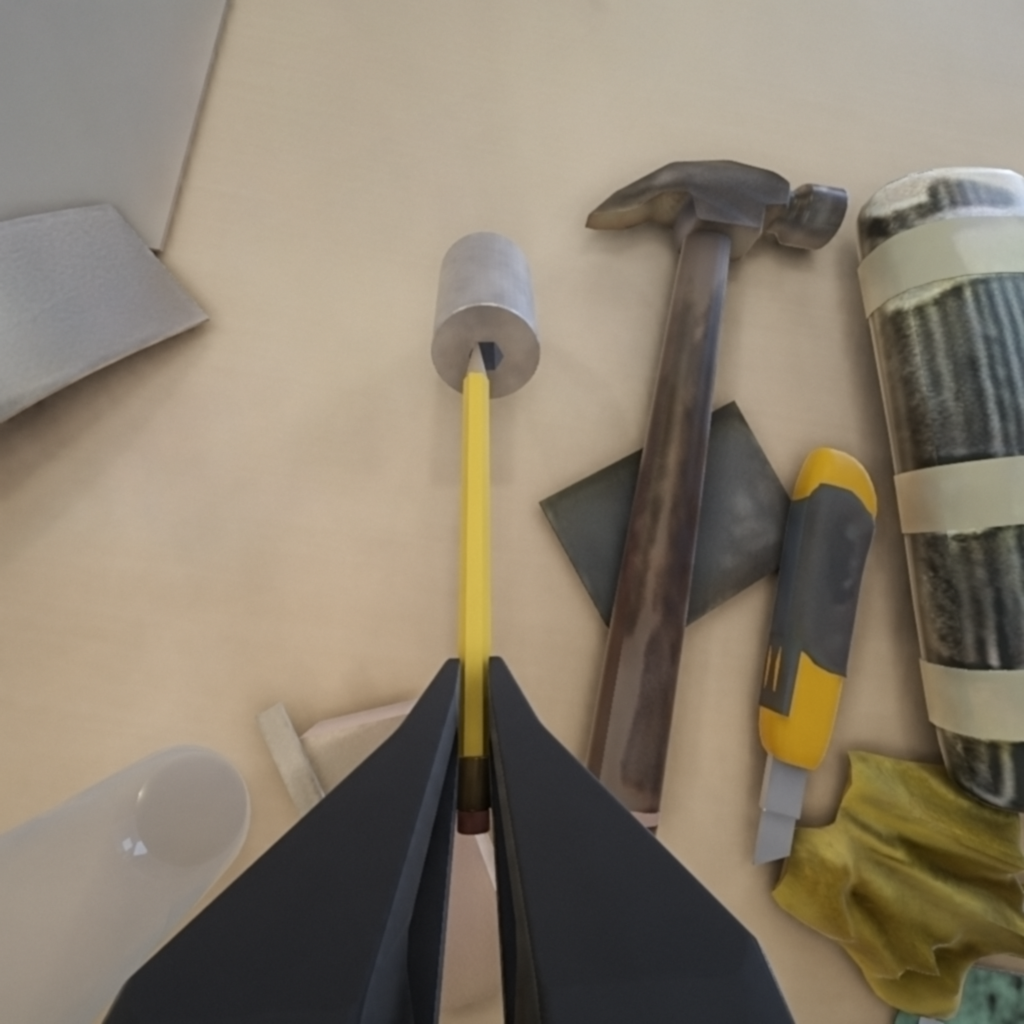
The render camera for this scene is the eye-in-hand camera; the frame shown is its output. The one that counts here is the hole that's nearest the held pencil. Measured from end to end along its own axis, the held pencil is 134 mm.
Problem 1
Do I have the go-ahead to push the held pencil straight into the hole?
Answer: Not yet. Tilt the held pencil's back end 13 deg closer to the camera, pivoting on its leading end. Move the held pencil 3.3 mm right and 7.0 mm farther from the camera. Then guide it straight in.
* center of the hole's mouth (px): (486, 356)
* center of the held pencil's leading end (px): (476, 341)
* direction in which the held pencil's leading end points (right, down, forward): [-0.03, -0.91, 0.41]
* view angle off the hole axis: 34 deg
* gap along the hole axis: 2.2 mm
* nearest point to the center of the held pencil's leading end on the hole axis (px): (486, 360)
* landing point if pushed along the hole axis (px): (476, 337)
